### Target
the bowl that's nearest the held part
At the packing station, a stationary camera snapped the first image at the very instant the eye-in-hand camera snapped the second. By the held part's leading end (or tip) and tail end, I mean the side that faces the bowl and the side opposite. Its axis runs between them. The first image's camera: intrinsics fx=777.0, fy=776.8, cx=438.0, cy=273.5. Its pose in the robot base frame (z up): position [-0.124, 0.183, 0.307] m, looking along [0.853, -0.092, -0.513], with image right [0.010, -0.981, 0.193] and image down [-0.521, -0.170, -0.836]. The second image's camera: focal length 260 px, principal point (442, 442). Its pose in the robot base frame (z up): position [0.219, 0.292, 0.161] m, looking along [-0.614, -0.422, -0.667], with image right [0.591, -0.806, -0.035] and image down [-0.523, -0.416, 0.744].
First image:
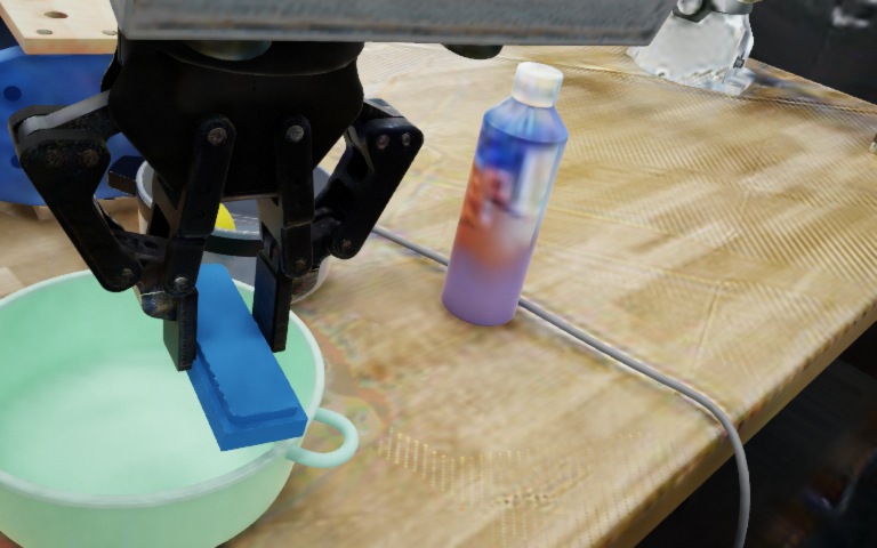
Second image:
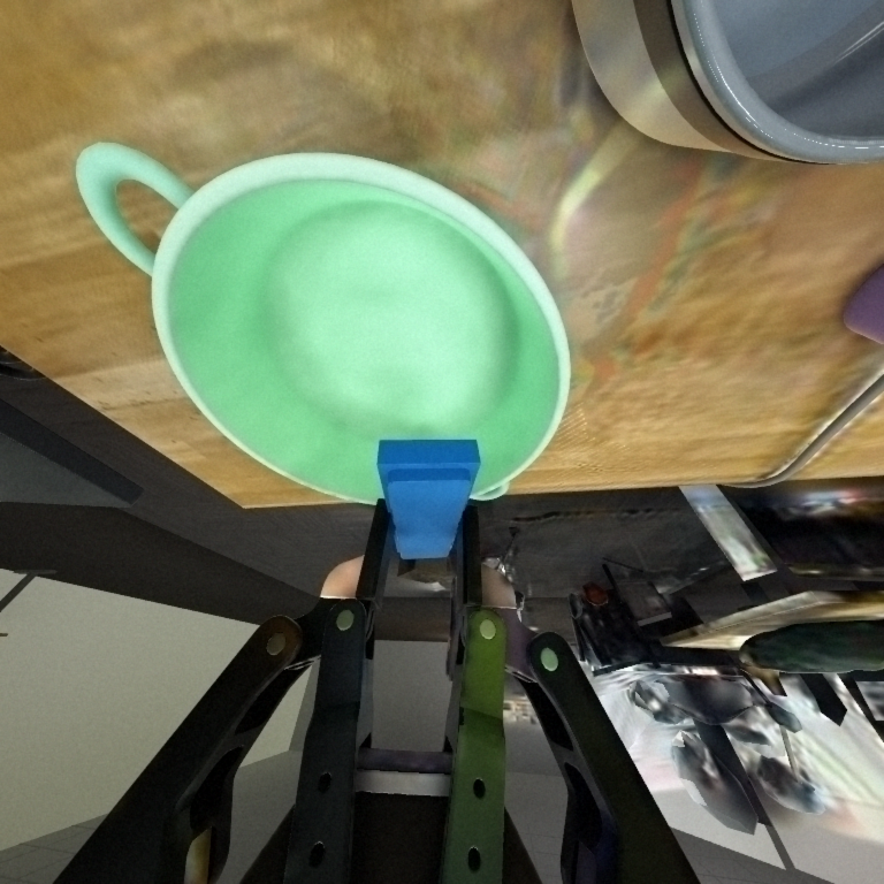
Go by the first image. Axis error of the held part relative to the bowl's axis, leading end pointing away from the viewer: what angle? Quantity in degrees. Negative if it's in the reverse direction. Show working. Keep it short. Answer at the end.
Leading end at (221, 357)
10 mm back along its center line: (225, 338)
If it were straight, that would be at (222, 338)
The difference has a component of 0.6 px toward the viewer
At about 1.55 px/mm, that's 0.6 / 1.55 = 0.4 mm
Its tail end leans asin(0.4 / 10) = 2° that way, so its leading end points away from the viewer
Answer: 2

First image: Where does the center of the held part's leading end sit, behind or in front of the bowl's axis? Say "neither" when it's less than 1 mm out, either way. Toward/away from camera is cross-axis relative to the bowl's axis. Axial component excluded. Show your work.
The first image: leading end at (221, 357), bowl at (143, 361)
The second image: leading end at (425, 501), bowl at (378, 420)
Let g be the gap along the axis, d the offset away from the first image's camera, and s the offset to the right in the first image
s ≈ 30.8 mm
In the first image it looks 0.1 mm out along the axis: 0.77 g + 0.63 d - 0.04 s = 0.1
In the second image it looks 30.4 mm out along the axis: 0.72 g - 0.7 d = 30.4
Solving: g = 20.2 mm, d = -22.6 mm
Answer: In front

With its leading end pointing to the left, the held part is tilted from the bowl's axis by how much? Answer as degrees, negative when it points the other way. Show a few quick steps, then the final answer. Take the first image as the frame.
Leading end at (221, 357)
10 mm back along its center line: (225, 338)
If it were straight, that would be at (222, 338)
The difference has a component of 3.1 px to the right
At about 2.61 px/mm, that's 3.1 / 2.61 = 1.2 mm
Its tail end leans asin(1.2 / 10) = 7° that way, so its leading end points to the left
Answer: 7
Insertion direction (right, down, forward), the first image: [-0.19, 0.84, 0.51]
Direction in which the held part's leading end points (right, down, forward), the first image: [-0.31, 0.81, 0.50]
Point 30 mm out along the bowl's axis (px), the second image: (361, 479)
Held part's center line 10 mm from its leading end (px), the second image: (426, 522)
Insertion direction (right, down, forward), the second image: [0.04, -0.74, 0.67]
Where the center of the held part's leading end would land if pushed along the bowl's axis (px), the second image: (428, 467)
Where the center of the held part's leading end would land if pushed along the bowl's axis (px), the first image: (218, 395)
